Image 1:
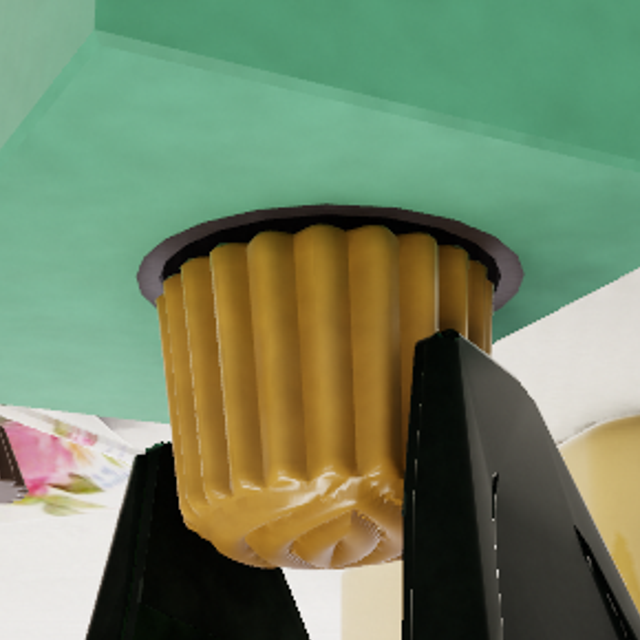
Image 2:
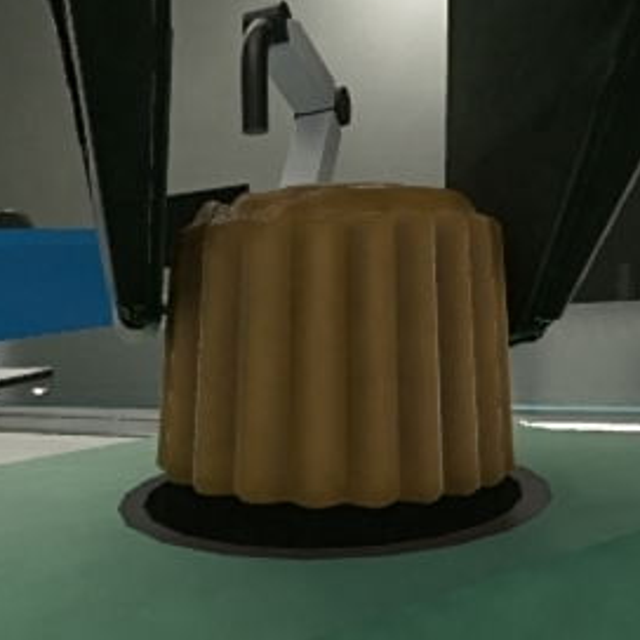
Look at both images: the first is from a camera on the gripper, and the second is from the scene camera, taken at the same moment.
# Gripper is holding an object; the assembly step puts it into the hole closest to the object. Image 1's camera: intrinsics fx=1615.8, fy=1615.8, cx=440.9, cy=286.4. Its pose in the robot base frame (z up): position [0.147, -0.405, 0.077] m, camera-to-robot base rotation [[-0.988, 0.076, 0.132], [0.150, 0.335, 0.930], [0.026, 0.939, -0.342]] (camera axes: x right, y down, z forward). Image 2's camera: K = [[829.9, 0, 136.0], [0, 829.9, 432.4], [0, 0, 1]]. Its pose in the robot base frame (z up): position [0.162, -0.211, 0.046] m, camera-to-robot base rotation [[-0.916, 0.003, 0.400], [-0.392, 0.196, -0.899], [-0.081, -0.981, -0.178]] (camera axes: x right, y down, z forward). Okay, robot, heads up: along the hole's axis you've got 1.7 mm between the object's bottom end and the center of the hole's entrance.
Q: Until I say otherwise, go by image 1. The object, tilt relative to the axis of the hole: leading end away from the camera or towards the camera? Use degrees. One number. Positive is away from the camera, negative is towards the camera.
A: +2

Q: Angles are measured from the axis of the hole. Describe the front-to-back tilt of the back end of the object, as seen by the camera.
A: Leaning toward the camera

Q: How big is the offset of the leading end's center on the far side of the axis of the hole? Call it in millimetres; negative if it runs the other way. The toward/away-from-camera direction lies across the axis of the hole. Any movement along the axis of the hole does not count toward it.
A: -2.1

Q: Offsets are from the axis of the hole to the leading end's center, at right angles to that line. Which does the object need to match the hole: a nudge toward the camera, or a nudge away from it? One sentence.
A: It needs a nudge away from the camera.

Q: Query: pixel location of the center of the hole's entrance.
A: x=331, y=284

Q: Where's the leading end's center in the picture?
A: x=325, y=294

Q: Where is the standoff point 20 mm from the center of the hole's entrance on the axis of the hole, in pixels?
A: x=331, y=513

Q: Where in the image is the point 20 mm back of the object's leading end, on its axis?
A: x=336, y=526

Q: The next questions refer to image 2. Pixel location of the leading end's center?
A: x=329, y=462

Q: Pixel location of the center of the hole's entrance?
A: x=325, y=488

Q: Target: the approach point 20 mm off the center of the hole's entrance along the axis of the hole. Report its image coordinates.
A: x=315, y=238

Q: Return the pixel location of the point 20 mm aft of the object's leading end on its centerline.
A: x=332, y=216

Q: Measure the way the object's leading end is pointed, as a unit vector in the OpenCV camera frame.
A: [0.03, 0.98, 0.18]

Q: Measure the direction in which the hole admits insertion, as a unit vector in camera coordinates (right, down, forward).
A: [0.08, 0.98, 0.18]

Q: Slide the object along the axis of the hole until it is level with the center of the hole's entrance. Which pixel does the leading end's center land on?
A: x=330, y=481

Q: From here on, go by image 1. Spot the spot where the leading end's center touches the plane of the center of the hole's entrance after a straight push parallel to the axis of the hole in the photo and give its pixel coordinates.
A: x=325, y=275

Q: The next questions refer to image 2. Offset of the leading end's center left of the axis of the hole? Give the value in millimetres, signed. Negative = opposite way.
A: -0.4
